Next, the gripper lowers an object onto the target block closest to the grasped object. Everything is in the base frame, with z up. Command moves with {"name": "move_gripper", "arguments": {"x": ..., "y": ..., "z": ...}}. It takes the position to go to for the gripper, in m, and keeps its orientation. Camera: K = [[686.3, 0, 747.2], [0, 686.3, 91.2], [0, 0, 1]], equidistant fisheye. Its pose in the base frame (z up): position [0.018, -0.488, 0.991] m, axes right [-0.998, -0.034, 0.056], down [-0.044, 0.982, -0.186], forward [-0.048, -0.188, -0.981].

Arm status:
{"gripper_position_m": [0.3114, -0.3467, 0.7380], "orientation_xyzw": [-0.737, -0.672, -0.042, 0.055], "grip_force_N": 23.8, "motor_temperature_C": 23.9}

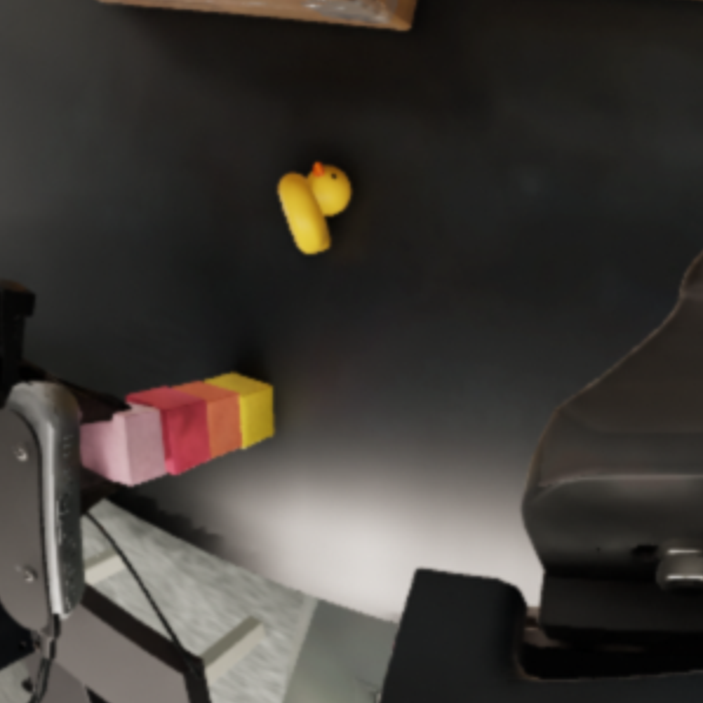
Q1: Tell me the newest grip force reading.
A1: 23.8 N
